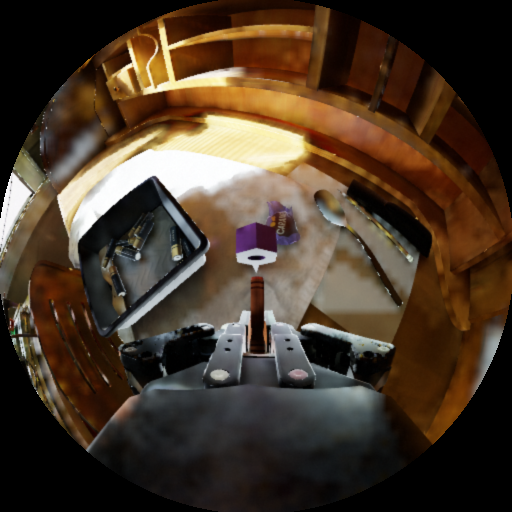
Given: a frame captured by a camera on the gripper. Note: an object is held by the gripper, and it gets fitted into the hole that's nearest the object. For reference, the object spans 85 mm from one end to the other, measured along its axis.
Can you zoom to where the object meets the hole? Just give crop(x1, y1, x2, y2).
crop(200, 240, 300, 340)
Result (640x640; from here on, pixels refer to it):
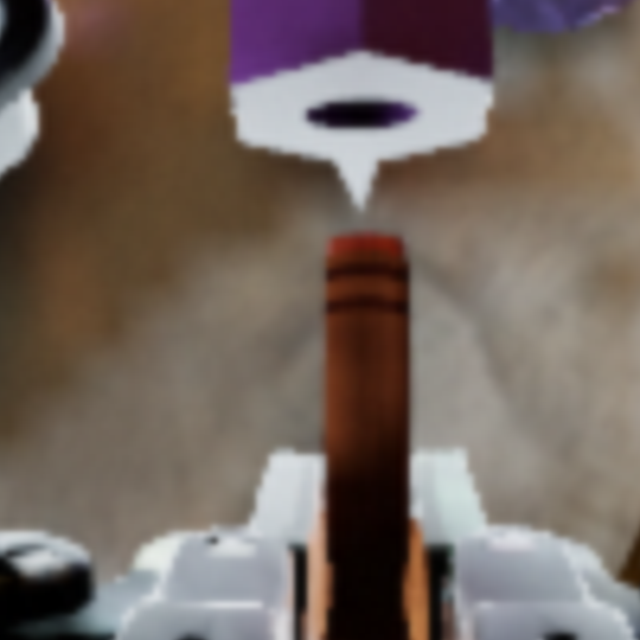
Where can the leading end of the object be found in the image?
[366, 239]
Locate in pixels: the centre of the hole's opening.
[361, 114]
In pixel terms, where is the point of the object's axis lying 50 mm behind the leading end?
[367, 582]
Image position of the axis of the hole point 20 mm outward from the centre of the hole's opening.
[364, 241]
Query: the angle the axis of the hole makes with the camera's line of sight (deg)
67°
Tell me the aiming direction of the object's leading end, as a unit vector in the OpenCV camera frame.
[0.00, -0.89, 0.46]
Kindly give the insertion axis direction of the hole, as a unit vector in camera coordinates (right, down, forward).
[-0.02, -0.92, 0.40]
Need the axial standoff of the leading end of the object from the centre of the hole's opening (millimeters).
18.9 mm
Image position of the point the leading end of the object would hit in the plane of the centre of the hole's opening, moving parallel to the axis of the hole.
[363, 121]
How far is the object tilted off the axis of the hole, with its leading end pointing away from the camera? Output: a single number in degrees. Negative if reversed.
4
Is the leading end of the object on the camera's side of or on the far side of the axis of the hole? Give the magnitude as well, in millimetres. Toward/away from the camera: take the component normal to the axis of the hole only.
Unclear from this view: probably between 3.0 mm to the camera's side and 8.0 mm to the far side. I'd look again from closer, or from another side.
